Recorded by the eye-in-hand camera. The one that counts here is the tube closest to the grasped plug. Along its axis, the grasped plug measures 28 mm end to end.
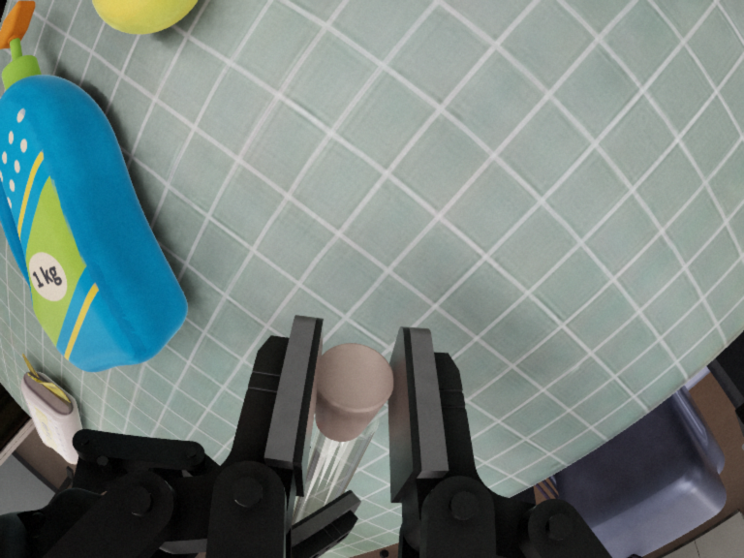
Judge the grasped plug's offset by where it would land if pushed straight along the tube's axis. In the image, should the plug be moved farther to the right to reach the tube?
Yes
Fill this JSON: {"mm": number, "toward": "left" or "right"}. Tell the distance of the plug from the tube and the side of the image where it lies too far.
{"mm": 2.7, "toward": "left"}
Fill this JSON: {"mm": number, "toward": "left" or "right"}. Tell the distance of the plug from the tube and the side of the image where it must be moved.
{"mm": 2.7, "toward": "right"}
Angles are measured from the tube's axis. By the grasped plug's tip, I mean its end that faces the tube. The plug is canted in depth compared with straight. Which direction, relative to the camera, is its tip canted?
Away from the camera
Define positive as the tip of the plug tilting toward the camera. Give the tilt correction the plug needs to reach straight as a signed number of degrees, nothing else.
14
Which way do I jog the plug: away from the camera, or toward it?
away
